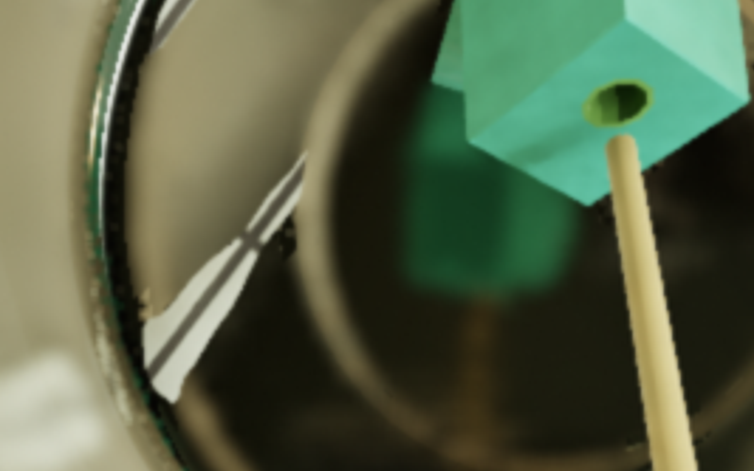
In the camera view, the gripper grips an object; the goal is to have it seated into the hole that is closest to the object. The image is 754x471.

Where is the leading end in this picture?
[620, 146]

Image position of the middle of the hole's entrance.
[617, 104]

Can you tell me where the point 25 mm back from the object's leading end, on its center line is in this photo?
[642, 280]

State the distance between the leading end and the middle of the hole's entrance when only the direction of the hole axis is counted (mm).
7.3

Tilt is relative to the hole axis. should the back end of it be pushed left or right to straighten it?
left

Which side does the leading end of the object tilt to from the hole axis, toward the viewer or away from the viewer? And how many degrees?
10° away

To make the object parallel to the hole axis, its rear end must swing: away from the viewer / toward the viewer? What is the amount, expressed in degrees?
10° away

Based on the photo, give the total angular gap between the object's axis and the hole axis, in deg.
10
